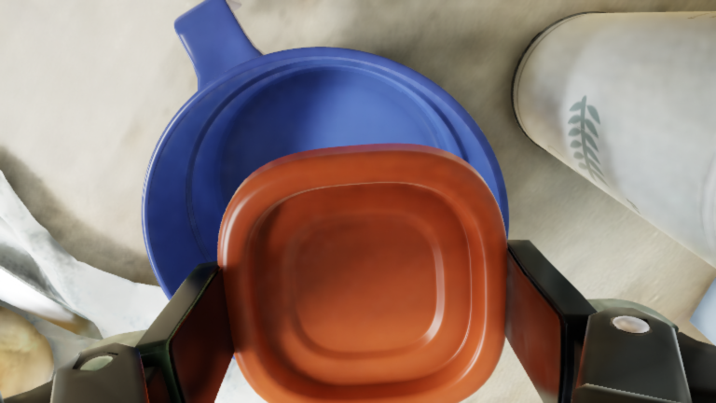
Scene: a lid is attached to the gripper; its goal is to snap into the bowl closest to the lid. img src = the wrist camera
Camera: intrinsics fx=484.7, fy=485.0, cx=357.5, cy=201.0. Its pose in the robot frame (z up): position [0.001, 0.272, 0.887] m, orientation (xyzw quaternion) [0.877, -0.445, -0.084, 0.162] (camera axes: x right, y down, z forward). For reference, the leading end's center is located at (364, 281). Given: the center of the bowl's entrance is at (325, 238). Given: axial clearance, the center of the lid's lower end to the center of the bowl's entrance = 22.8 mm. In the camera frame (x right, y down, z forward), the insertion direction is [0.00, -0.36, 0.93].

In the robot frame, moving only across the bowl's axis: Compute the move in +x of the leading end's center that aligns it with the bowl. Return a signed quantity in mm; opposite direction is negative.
-5.9
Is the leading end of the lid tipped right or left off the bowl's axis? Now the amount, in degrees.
0.6° right
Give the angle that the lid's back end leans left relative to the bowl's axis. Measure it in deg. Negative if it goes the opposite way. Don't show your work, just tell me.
+0.6
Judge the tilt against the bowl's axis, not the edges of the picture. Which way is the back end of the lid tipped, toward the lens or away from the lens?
Toward the lens
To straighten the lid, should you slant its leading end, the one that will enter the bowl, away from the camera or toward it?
toward
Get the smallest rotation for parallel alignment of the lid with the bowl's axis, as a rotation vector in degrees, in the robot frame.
[4, -5, 0]
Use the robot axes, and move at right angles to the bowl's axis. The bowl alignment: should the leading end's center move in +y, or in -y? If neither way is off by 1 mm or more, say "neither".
+y
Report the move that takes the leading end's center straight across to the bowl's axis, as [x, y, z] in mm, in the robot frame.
[-5.9, 9.4, 0.0]
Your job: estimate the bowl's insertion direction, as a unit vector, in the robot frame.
[0.00, 0.00, -1.00]
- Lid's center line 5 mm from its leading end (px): (364, 290)
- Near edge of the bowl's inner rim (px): (334, 55)
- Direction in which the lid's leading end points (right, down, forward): [0.01, -0.25, 0.97]
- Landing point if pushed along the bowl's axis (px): (363, 241)
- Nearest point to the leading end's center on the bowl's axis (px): (319, 278)
